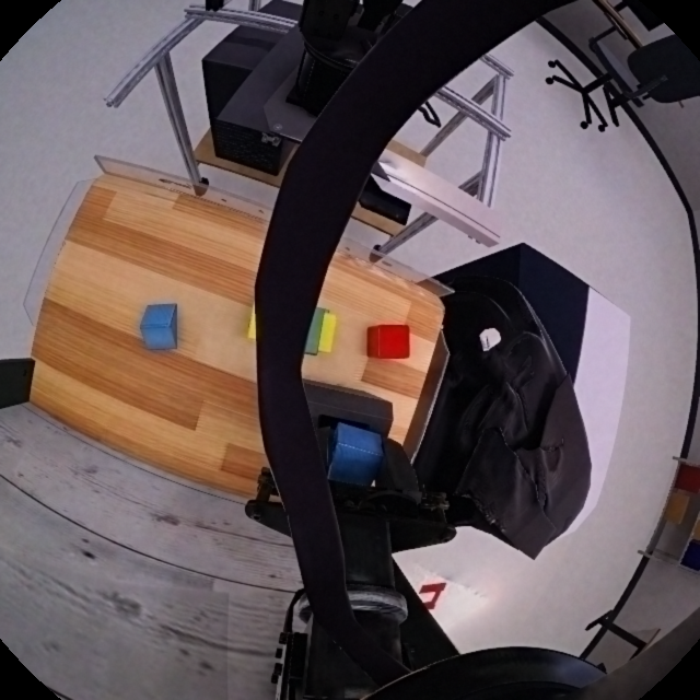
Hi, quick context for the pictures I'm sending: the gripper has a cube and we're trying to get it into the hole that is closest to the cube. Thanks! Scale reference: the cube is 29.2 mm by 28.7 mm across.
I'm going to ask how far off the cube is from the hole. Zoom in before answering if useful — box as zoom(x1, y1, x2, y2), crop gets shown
zoom(270, 370, 440, 540)
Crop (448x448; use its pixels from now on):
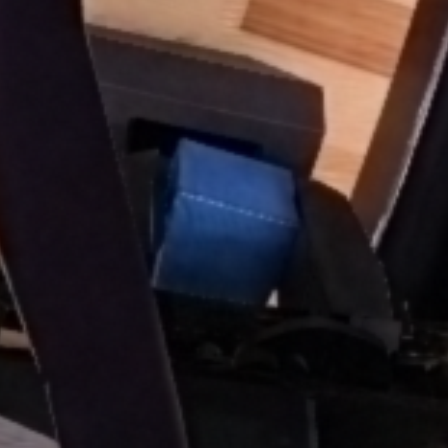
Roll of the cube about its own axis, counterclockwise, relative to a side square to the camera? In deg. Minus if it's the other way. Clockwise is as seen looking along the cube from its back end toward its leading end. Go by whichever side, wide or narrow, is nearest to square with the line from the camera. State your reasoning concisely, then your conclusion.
Across its leading end, its midline runs from (162,184) to (271,216)
Square to the camera, that would run from (159,203) to (275,198)
So it's rolled about 22° clockwise
Answer: -22
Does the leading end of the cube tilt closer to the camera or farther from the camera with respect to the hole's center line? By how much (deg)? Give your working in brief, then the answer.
Leading end at (217,201)
30 mm back along its center line: (220,261)
If it were straight, that would be at (206,276)
The difference has a component of 16.2 px closer to the camera
At about 3.37 px/mm, that's 16.2 / 3.37 = 4.8 mm
Its back end leans asin(4.8 / 30) = 9° that way, so its leading end points farther from the camera
Answer: Farther, 9°
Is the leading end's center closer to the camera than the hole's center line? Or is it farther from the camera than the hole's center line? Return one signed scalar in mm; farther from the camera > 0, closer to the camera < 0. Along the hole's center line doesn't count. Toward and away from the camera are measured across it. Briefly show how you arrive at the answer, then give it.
Leading end at (217,201), hole at (184,183)
Gap along the axis ≈ 8.0 mm
Pushed straight in, it lands at (220,183)
Its miss has a component of 6.5 px closer to the camera
Scale that way ≈ 3.1 px/mm
Offset = 6.5 / 3.1 = 2.1 mm
Answer: -2.1
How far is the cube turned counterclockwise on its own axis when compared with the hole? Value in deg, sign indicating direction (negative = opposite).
-8
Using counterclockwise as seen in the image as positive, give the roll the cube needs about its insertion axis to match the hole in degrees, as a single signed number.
8
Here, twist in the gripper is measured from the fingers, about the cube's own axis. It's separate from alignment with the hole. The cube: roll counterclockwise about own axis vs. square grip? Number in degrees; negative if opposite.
-9
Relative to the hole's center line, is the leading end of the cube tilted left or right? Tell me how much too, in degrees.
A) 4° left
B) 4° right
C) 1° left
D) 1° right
A
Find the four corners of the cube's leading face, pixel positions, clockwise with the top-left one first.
(180,134), (291,169), (251,261), (145,230)
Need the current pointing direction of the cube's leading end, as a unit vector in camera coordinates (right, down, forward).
[-0.01, -0.16, 0.99]
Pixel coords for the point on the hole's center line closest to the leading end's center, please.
(180,201)
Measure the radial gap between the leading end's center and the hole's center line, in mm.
9.4 mm
